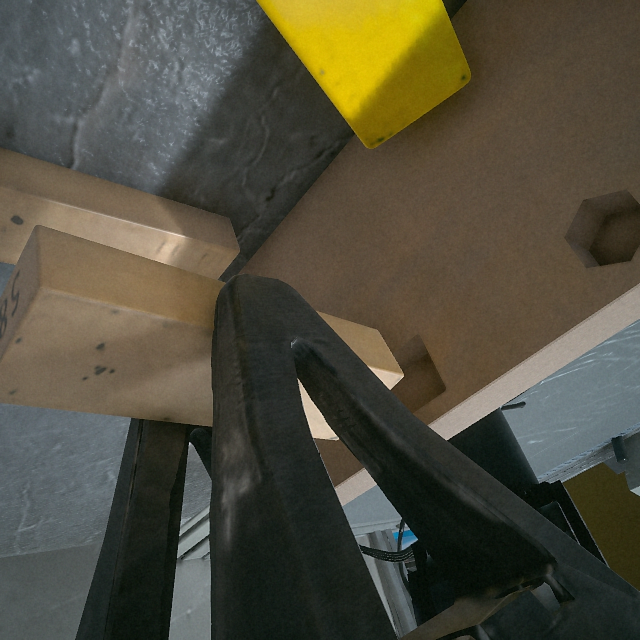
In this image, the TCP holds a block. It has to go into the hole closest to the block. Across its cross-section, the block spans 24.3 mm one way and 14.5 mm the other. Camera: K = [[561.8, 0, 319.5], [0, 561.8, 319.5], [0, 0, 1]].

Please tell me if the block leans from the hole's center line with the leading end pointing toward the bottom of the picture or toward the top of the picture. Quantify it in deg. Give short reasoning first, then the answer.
Leading end at (358, 385)
50 mm back along its center line: (162, 344)
If it were straight, that would be at (159, 368)
The difference has a component of 24.0 px toward the top of the picture
At about 5.74 px/mm, that's 24.0 / 5.74 = 4.2 mm
Its back end leans asin(4.2 / 50) = 5° that way, so its leading end points toward the bottom of the picture
Answer: 5 deg down
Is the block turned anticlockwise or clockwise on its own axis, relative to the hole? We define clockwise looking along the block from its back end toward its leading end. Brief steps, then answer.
Across its leading end, its midline runs from (327, 417) to (391, 351)
Matched to the hole, that would run from (325, 410) to (395, 357)
So it's rolled about 9° anticlockwise
Answer: Anticlockwise
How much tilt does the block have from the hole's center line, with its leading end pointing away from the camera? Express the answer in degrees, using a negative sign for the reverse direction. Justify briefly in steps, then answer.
If it were straight, the block would be seen about 44° from end-on
It's seen about 44° from end-on
Its back end leans 44 - 44 = 0°
Answer: 0
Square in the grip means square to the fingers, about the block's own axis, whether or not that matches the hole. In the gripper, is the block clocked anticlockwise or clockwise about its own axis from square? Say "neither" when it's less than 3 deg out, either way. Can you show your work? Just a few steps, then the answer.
Across its leading end, its midline runs from (327, 417) to (391, 351)
Square in the fingers, that would run from (324, 409) to (395, 359)
So it's rolled about 10° anticlockwise
Answer: Anticlockwise
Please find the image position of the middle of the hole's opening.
(395, 388)
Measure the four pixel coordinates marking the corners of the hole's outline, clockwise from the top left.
(351, 386), (419, 332), (446, 389), (373, 441)
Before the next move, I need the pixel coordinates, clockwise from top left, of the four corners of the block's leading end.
(378, 328), (406, 376), (338, 442), (317, 393)
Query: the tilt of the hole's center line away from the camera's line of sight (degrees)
40
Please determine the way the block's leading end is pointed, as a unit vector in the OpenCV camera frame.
[0.73, 0.22, 0.64]
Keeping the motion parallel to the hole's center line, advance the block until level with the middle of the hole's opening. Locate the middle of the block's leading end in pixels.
(396, 388)
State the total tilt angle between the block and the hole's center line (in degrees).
5
